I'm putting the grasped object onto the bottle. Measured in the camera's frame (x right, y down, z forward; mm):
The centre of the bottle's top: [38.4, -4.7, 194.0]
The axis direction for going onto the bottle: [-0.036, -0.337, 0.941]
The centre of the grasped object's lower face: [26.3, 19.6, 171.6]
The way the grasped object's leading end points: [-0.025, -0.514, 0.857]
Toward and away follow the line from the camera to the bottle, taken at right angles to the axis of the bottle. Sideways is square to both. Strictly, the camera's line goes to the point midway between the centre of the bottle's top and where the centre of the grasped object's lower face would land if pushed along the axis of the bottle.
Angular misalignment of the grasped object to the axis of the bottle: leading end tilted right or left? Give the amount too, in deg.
right, 6°
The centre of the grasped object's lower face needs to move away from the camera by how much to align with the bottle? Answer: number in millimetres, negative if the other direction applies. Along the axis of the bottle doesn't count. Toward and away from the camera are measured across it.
-6.9
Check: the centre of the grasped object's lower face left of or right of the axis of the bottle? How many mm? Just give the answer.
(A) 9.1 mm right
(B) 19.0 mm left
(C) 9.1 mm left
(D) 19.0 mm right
B
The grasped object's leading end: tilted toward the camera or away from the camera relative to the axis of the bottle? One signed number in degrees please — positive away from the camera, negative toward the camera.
-10
